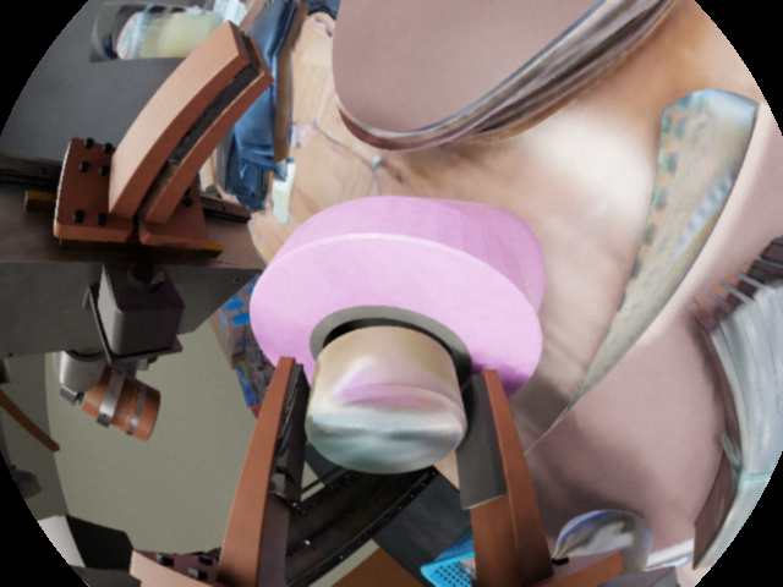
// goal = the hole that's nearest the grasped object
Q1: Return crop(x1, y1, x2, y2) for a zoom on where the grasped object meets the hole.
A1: crop(270, 260, 520, 510)
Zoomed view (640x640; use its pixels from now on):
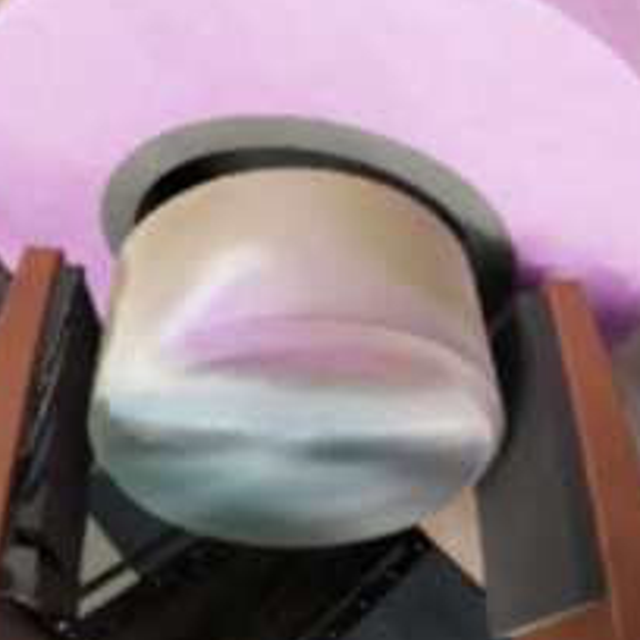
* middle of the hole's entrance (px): (303, 270)
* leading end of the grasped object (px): (292, 316)
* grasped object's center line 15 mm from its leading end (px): (295, 413)
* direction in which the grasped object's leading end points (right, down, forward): [-0.03, -0.52, 0.85]
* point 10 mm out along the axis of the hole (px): (291, 332)
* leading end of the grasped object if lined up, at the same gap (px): (292, 329)
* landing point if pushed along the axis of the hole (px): (303, 257)
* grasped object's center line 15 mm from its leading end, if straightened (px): (272, 423)

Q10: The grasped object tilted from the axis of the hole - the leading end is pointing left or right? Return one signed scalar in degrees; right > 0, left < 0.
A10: -9

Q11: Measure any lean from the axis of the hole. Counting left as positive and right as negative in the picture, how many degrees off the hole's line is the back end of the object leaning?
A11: -9°

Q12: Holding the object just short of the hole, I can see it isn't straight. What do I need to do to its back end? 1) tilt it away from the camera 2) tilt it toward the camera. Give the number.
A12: 1

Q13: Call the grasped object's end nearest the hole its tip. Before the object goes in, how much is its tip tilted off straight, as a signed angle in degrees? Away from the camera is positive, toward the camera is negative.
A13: +12°
